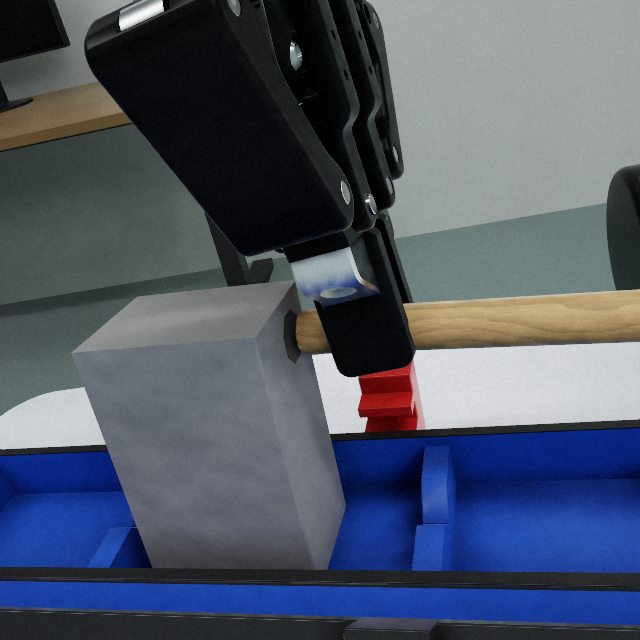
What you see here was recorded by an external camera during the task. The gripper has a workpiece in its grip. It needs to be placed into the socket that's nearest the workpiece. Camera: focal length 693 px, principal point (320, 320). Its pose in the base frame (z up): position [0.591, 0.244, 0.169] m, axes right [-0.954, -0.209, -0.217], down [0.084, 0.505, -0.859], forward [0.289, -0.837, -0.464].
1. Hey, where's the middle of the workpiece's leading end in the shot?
(302, 332)
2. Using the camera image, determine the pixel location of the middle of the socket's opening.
(292, 336)
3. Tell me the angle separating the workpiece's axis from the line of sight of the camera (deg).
69 deg
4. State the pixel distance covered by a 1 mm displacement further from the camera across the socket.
1.2
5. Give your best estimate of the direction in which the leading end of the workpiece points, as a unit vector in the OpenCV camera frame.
[-0.94, 0.05, 0.33]
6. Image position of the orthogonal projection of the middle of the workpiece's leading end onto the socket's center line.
(296, 336)
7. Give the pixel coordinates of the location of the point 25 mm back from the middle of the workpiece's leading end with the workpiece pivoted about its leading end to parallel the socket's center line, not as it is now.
(386, 325)
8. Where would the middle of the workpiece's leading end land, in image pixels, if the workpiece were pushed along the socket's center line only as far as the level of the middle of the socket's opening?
(298, 332)
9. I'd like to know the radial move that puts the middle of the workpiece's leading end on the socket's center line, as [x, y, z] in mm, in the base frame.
[0.0, 4.8, 1.7]
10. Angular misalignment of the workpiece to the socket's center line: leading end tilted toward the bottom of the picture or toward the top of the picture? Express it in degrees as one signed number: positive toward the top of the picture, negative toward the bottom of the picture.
2
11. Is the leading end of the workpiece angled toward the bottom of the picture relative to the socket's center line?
no
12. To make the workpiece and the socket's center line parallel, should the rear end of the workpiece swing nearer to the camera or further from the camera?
further
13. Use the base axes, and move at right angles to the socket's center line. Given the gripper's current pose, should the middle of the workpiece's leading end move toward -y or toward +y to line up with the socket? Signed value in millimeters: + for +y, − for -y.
4.8
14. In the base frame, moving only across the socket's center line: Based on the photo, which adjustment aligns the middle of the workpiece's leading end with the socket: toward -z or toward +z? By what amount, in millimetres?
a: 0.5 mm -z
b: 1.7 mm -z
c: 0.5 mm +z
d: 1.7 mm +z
d
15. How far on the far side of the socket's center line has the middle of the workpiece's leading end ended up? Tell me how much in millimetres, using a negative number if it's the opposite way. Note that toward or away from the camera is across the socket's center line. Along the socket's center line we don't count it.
5.0
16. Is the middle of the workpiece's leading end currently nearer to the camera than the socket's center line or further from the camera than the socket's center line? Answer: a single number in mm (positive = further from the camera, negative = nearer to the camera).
5.0
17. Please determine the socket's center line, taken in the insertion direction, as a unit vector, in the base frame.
[1.00, 0.00, 0.00]
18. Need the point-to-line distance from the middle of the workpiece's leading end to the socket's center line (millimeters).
5.1 mm
